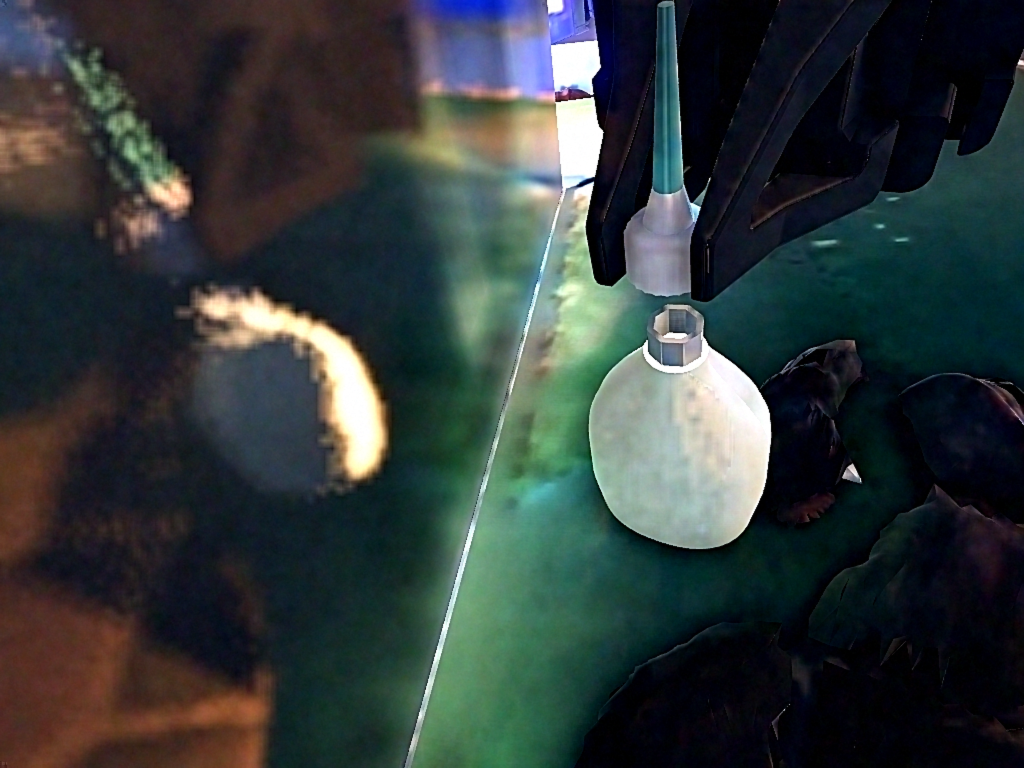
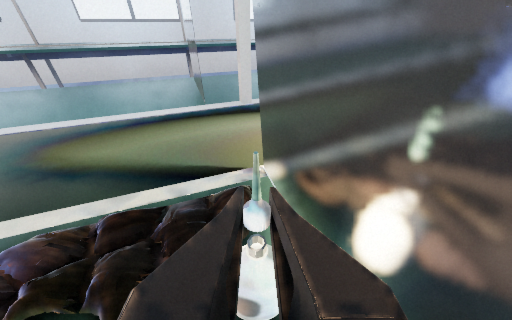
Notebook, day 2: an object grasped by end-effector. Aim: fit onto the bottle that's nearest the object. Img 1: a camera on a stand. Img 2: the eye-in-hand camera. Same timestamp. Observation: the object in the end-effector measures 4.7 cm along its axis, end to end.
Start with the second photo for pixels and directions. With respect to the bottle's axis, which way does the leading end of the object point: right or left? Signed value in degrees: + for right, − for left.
0
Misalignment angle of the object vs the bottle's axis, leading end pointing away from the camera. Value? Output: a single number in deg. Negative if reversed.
0
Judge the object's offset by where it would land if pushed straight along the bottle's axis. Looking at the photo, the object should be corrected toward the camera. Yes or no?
Yes
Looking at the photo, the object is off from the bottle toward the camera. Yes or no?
No
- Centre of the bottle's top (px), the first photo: (675, 323)
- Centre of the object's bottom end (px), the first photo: (668, 269)
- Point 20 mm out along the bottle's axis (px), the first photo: (674, 250)
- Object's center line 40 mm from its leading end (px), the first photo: (666, 55)
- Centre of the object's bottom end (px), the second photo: (256, 220)
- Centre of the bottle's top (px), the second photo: (256, 242)
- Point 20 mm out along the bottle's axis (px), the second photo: (256, 221)
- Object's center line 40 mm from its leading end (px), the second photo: (255, 164)
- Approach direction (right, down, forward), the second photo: [0.01, 0.83, 0.56]
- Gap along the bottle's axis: 17.4 mm
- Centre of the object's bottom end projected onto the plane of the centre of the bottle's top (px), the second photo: (257, 238)
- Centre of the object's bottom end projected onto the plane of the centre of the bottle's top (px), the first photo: (670, 331)
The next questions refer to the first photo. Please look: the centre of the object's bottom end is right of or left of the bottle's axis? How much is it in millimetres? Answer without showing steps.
Left, 1.1 mm
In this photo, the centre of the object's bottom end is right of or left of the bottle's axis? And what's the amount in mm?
Left, 1.1 mm
